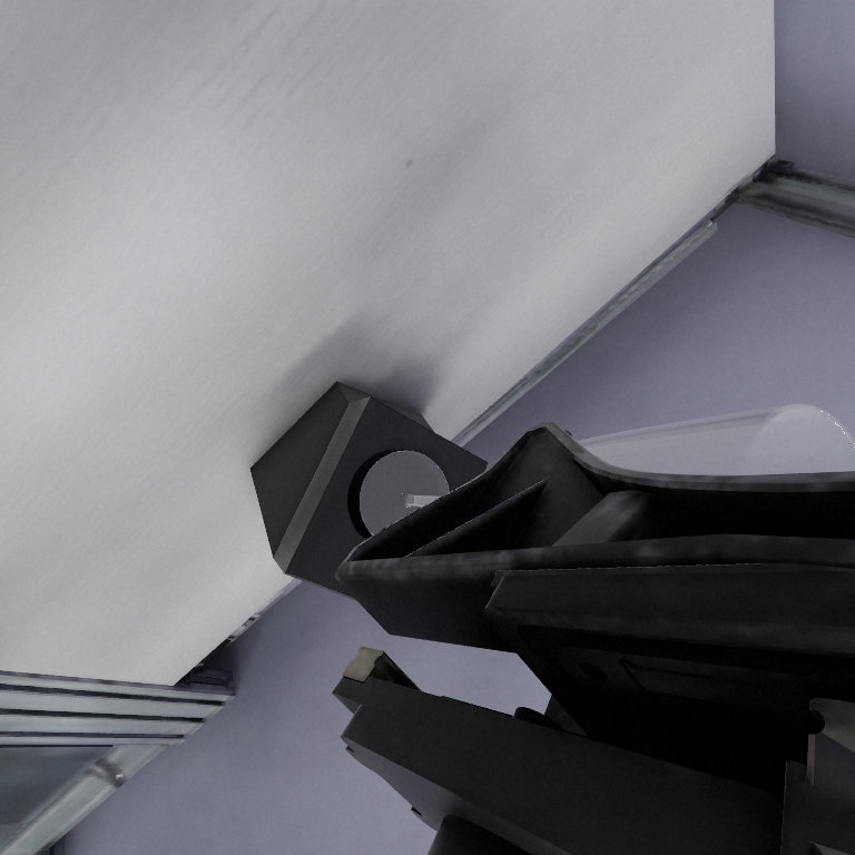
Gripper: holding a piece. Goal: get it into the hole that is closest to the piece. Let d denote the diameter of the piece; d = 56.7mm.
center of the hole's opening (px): (395, 498)
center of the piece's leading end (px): (406, 499)
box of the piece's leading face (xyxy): [359, 450, 448, 549]
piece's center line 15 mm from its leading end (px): (416, 500)
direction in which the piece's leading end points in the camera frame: [-0.43, 0.10, 0.90]
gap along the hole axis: 3.8 mm
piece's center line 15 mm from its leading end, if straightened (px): (416, 501)
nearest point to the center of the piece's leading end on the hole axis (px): (397, 499)
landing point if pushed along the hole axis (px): (403, 498)
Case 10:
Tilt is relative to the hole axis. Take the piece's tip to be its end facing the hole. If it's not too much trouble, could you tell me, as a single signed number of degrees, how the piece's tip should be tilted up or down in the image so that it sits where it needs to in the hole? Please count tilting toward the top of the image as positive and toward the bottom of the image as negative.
+3°
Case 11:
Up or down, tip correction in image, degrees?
Up 3°
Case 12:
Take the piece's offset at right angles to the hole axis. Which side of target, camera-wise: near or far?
Far.
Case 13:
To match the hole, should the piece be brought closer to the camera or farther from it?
Closer
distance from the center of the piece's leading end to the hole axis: 5.2 mm
